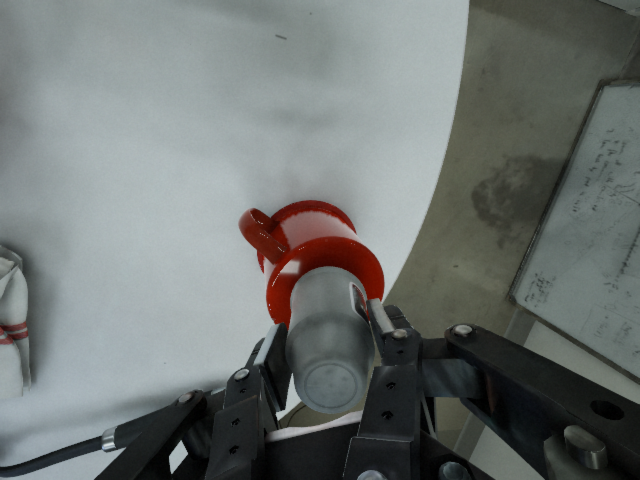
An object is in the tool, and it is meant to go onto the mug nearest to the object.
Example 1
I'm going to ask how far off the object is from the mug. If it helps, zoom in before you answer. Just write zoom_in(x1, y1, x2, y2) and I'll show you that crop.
zoom_in(170, 140, 510, 480)
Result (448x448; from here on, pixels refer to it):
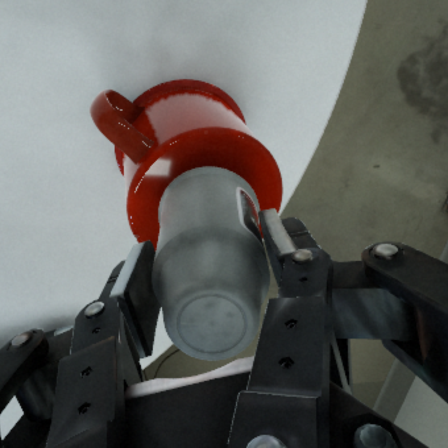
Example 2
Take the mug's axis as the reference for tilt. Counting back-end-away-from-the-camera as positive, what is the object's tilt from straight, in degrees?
-11 degrees
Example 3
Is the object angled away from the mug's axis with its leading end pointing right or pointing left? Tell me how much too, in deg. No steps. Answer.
right, 9°
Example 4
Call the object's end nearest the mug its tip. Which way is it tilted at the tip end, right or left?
right
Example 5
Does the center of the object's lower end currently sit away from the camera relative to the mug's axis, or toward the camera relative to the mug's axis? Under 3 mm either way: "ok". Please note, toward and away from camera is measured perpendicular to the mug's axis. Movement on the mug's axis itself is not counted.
toward
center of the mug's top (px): [208, 206]
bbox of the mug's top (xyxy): [129, 133, 282, 270]
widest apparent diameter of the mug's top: 157 px
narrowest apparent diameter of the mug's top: 132 px
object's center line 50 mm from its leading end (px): [209, 279]
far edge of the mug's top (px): [231, 263]
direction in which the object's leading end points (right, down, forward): [0.03, -0.24, 0.97]
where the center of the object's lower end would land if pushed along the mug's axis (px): [204, 200]
